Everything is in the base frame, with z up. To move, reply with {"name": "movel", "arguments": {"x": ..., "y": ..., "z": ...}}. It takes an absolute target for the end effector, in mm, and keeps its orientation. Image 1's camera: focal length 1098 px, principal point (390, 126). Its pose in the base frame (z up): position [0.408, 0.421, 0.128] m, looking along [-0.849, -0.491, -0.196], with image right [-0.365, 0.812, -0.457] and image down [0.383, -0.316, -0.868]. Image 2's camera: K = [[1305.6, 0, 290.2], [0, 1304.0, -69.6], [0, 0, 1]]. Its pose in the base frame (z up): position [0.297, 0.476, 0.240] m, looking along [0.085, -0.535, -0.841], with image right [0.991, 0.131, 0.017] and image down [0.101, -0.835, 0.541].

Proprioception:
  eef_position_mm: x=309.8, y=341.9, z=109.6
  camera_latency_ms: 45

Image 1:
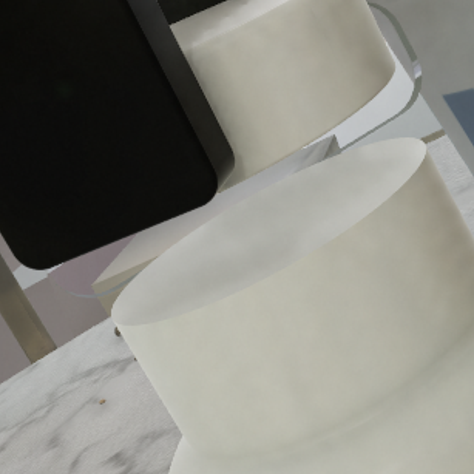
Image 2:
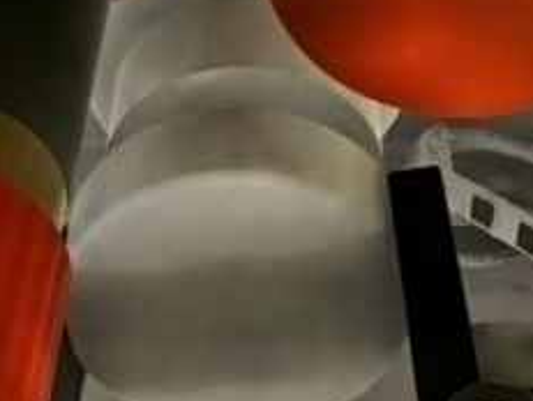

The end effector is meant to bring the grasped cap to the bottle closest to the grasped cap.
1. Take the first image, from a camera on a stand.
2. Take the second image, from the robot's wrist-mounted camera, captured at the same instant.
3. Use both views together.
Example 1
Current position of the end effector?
x=309.8, y=341.9, z=109.6
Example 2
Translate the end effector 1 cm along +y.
{"name": "movel", "arguments": {"x": 309.8, "y": 351.9, "z": 109.6}}
